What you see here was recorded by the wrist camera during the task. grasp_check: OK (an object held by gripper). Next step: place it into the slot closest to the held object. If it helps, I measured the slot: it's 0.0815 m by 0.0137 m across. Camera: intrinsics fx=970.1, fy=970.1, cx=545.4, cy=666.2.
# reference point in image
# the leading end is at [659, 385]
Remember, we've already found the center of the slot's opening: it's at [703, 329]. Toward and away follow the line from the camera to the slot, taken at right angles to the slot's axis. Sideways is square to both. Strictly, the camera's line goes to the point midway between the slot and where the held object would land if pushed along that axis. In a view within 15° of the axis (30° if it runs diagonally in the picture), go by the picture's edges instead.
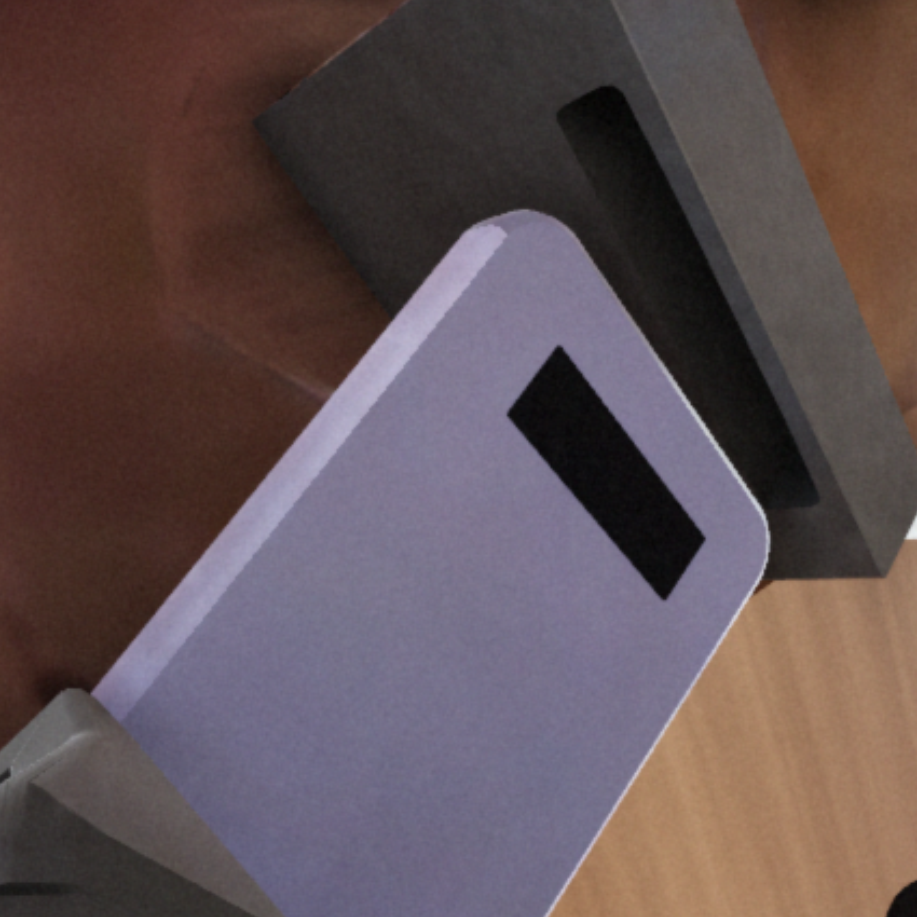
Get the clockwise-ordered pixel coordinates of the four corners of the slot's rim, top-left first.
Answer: [551, 111], [618, 77], [826, 505], [764, 510]
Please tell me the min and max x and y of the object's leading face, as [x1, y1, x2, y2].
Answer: [517, 204, 776, 522]
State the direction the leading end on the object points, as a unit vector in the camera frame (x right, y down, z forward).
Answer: [0.55, -0.80, 0.23]
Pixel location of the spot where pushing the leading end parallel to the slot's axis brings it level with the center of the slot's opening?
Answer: [697, 334]
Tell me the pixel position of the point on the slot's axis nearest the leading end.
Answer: [666, 380]
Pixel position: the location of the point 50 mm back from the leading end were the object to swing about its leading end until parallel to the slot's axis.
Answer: [502, 603]
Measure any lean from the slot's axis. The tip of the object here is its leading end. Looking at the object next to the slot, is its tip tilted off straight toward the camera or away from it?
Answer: Its tip is tilted off toward the camera.
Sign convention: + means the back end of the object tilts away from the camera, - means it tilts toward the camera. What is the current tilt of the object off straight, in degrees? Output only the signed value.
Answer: +11.8
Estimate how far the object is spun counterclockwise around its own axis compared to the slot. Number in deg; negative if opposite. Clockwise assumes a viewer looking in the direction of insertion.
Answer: -0.2
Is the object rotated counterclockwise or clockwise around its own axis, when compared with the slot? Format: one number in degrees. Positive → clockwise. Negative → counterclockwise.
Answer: 0.2
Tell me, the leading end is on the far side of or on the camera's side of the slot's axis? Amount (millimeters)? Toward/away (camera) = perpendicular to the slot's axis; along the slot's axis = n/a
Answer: Far side, 1.7 mm
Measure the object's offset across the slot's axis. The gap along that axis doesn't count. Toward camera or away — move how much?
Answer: 1.7 mm toward the camera.
